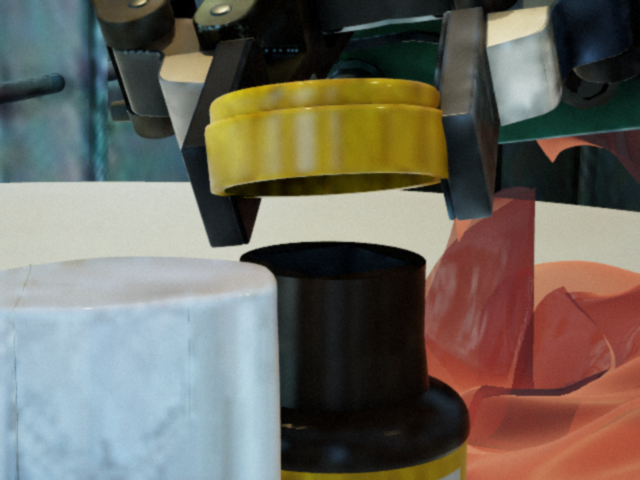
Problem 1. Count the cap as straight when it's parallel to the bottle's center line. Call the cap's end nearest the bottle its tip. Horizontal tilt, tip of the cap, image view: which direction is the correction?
Left
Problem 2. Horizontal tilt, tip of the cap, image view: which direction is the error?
Right
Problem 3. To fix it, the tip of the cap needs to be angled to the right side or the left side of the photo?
It needs to be angled to the left side.
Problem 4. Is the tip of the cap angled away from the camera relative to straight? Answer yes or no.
no
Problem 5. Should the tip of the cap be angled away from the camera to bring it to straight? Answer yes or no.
yes
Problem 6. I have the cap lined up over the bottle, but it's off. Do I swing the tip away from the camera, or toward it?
Away from the camera.
